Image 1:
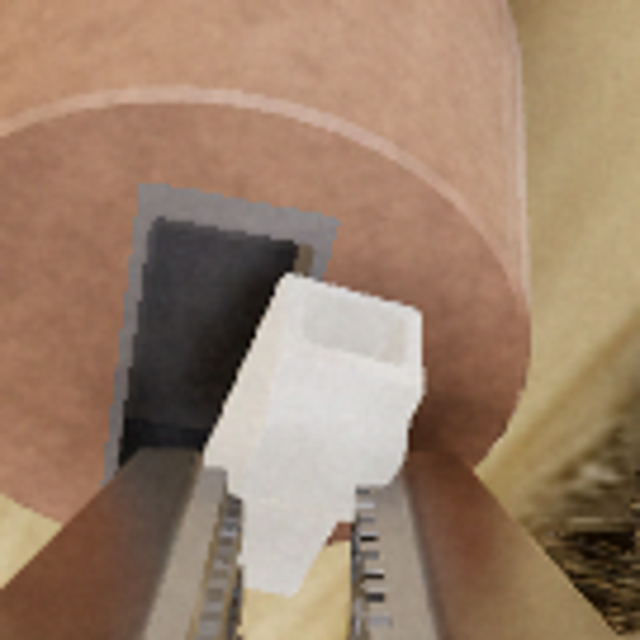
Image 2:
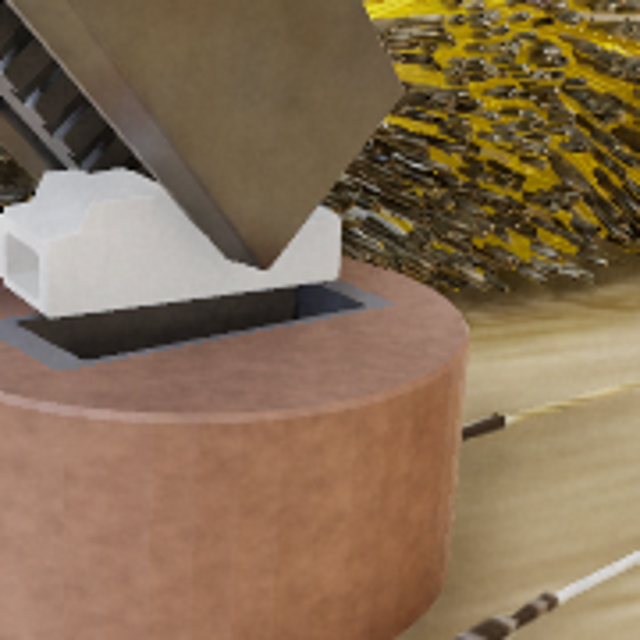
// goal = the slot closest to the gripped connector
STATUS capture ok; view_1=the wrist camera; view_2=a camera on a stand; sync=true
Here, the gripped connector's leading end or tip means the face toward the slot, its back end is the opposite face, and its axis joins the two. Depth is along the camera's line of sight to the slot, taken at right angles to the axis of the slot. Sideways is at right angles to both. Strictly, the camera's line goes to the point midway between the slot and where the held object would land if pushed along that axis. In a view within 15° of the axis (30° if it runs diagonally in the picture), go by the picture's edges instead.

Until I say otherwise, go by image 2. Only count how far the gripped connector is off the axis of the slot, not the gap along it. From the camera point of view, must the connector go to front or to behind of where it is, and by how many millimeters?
To front, 6.7 mm

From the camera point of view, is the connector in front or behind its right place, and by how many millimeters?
Behind, 6.7 mm

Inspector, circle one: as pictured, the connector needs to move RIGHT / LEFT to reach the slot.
Right

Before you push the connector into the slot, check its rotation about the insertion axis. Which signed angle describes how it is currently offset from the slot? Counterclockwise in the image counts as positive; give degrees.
-7°

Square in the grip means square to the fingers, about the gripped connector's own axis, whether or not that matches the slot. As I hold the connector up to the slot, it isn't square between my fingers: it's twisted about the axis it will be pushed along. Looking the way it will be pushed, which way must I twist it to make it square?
Counterclockwise

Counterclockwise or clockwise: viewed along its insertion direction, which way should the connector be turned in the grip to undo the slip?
It should be turned counterclockwise in the grip.

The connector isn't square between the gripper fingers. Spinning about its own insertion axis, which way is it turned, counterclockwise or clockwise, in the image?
clockwise
